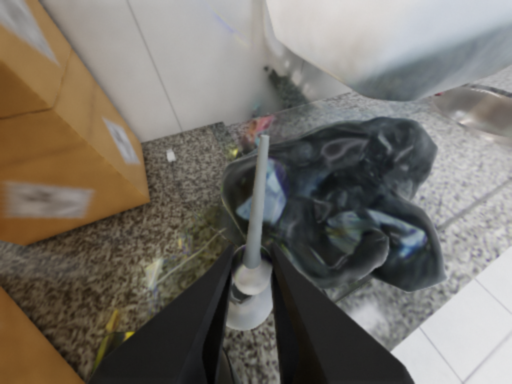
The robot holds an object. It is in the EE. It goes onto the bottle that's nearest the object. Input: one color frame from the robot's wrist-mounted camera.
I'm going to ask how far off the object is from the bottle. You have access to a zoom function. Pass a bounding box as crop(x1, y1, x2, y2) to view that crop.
crop(170, 210, 300, 340)
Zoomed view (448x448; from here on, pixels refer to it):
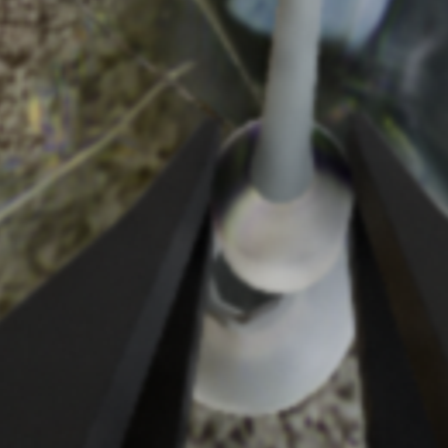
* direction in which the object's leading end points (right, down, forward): [-0.02, 0.70, 0.72]
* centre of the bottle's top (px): [243, 266]
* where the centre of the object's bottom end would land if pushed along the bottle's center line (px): [282, 226]
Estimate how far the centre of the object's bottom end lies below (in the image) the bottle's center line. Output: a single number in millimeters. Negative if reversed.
-7
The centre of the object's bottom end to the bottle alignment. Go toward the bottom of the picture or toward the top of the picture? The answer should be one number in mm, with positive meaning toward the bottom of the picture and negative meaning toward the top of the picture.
7
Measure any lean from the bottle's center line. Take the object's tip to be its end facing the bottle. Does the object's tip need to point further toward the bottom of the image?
No
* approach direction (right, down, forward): [-0.01, 0.54, 0.84]
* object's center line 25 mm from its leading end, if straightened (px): [280, 198]
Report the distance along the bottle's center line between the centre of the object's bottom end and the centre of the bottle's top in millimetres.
Unclear when looking along the axis: probably 7 to 22 mm. A side view would help.
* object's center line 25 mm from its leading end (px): [281, 166]
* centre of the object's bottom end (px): [281, 219]
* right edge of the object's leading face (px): [345, 219]
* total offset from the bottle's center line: 11 mm
